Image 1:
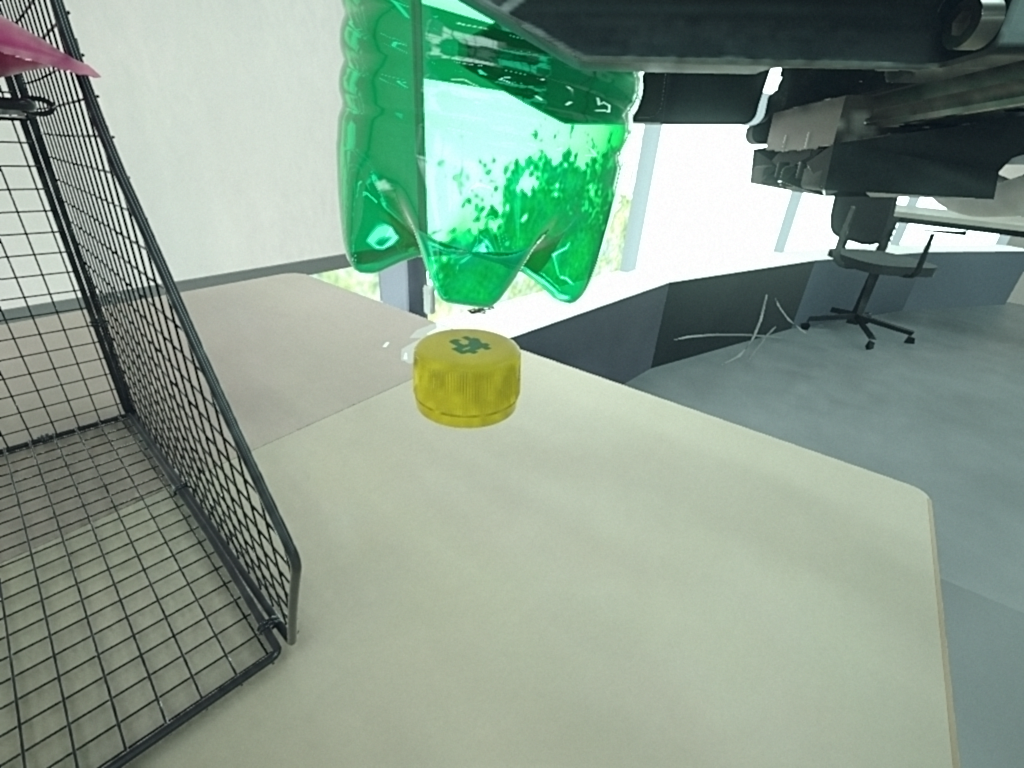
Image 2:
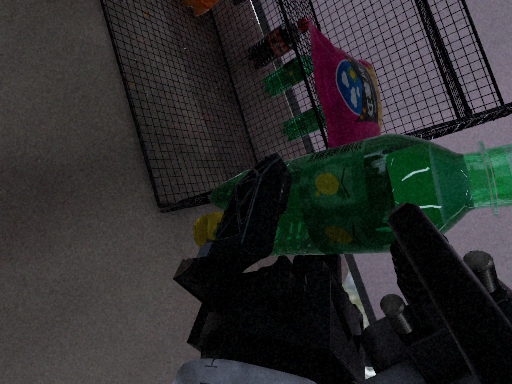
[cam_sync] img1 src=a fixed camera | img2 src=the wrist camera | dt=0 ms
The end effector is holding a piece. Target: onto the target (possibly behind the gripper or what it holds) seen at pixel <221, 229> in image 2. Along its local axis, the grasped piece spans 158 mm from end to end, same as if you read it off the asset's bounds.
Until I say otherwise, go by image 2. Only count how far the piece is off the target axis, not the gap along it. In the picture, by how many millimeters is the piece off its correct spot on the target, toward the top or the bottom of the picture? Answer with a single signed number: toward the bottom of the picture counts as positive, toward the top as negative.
-6.9 mm
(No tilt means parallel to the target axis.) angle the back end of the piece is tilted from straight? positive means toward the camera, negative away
+2°
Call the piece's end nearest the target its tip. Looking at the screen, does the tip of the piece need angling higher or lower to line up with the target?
Lower
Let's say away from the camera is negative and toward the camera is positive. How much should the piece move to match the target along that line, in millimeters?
-7.2 mm
